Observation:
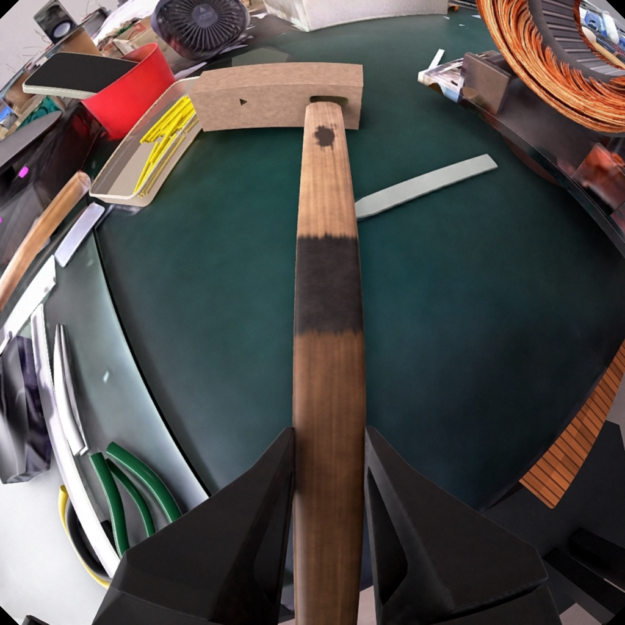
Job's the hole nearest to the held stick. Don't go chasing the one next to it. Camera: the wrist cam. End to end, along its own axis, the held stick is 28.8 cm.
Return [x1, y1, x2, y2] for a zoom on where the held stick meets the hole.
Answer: [270, 60, 390, 180]
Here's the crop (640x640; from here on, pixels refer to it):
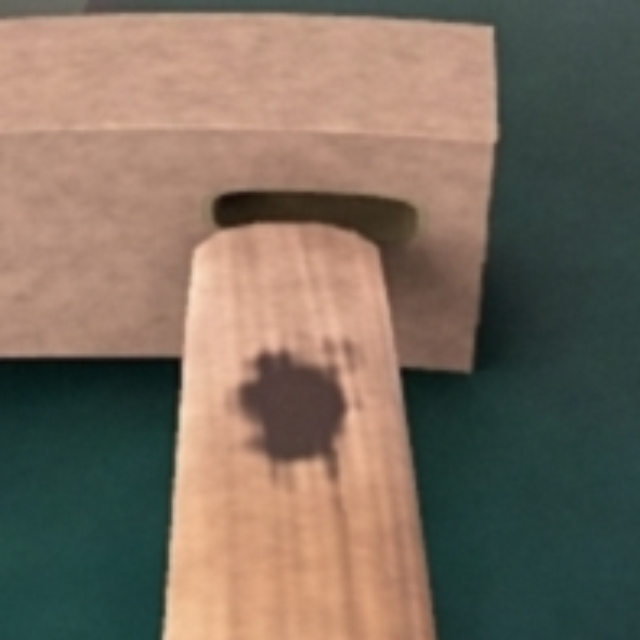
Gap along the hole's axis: 3 mm
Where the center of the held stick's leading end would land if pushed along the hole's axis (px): [287, 213]
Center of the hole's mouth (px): [315, 215]
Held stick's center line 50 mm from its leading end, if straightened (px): [248, 490]
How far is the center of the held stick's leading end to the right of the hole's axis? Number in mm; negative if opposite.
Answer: -3
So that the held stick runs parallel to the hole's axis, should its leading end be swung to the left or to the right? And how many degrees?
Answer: Right, 5°
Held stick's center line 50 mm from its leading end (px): [294, 483]
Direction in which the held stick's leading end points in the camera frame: [0.00, -0.96, 0.28]
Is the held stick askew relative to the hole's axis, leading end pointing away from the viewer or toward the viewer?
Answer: Away
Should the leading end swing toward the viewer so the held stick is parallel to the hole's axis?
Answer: Yes
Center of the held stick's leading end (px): [285, 227]
